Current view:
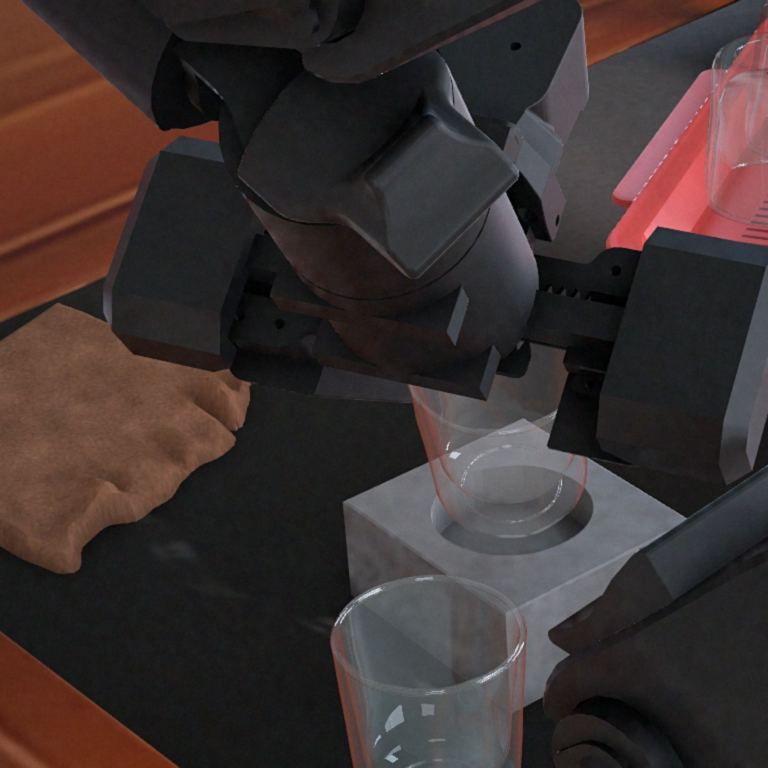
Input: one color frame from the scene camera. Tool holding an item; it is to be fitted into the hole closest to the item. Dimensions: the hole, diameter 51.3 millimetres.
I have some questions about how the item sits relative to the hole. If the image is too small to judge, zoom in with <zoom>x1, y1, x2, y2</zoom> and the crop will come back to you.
<zoom>390, 270, 740, 620</zoom>
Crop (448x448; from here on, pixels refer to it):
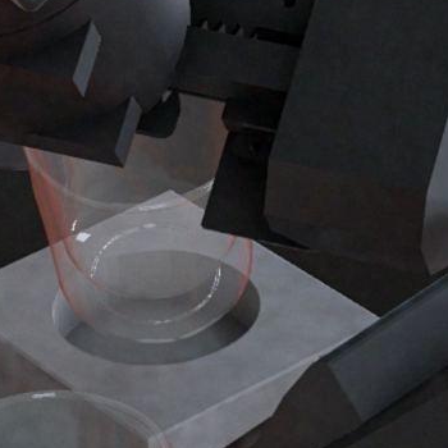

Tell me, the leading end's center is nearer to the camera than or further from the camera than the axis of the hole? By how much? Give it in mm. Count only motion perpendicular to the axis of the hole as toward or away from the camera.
Further, 1.3 mm

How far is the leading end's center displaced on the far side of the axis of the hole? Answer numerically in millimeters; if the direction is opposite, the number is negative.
1.3

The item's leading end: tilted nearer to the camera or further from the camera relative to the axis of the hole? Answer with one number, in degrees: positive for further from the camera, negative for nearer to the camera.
18

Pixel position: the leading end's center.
(155, 275)

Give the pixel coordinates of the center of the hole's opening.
(155, 306)

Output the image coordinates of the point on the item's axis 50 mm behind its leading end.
(140, 141)

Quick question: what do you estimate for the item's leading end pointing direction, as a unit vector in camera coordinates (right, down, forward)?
[0.11, 0.66, 0.75]

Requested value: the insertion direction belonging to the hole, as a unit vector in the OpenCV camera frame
[0.07, 0.86, 0.51]

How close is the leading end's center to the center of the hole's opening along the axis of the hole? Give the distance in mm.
8.4 mm

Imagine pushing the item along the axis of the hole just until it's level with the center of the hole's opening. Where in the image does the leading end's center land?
(157, 303)

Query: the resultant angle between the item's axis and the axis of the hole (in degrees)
18°
